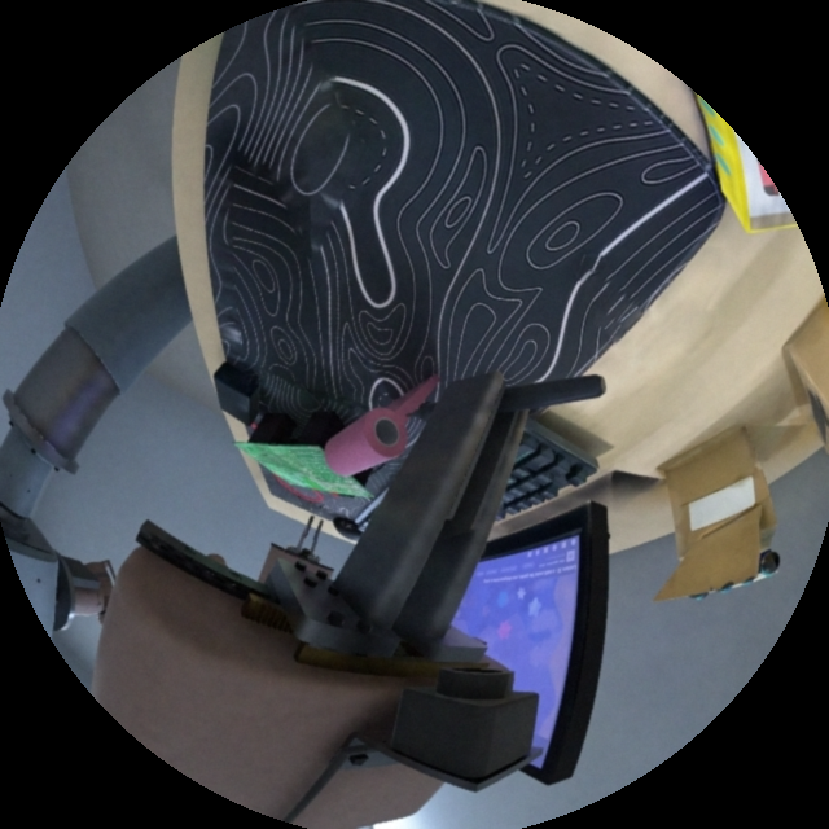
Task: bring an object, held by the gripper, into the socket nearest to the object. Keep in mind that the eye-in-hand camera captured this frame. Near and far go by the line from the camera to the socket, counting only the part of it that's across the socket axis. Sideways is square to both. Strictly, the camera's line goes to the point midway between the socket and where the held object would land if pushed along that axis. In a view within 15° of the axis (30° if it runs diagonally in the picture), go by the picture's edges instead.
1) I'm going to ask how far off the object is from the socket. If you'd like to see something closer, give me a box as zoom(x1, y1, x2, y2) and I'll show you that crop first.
zoom(330, 350, 460, 480)
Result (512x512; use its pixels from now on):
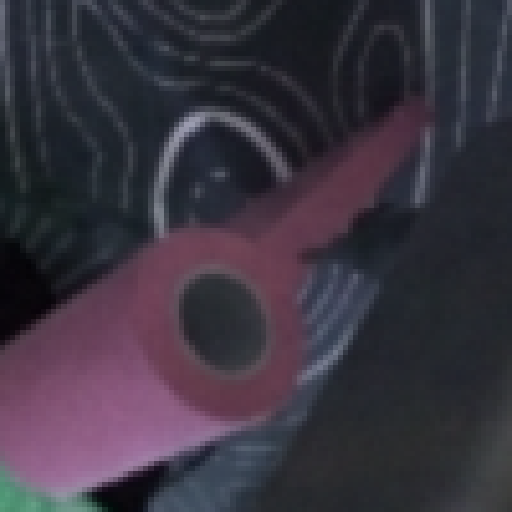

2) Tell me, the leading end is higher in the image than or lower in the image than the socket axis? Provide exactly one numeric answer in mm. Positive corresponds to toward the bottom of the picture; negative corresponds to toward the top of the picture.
-2.9

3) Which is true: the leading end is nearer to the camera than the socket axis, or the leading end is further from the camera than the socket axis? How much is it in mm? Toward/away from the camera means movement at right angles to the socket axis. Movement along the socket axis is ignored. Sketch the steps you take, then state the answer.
Leading end at (296, 258), socket at (224, 321)
Gap along the axis ≈ 20.6 mm
Pushed straight in, it lands at (209, 307)
Its miss has a component of 5.9 px nearer to the camera
Scale that way ≈ 5.35 px/mm
Offset = 5.9 / 5.35 = 1.1 mm
Final answer: Nearer, 1.1 mm

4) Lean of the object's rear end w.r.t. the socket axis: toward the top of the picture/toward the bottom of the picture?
Down

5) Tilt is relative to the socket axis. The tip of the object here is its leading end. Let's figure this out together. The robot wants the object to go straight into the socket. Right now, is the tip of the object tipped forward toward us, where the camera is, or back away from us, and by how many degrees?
Back away from us, 12 degrees.

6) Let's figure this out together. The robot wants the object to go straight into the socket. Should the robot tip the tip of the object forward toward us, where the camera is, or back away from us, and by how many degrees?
Forward toward us, 12 degrees.

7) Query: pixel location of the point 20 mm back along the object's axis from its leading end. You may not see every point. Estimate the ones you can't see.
(391, 243)

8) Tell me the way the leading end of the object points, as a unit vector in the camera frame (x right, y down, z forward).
[-0.58, 0.09, 0.81]

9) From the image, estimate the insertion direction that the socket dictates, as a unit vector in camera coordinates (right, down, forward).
[-0.63, 0.35, 0.70]

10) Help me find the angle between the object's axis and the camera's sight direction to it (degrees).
34°

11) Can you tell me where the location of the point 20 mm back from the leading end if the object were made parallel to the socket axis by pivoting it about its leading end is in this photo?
(399, 200)

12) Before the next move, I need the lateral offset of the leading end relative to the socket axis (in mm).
3.1 mm
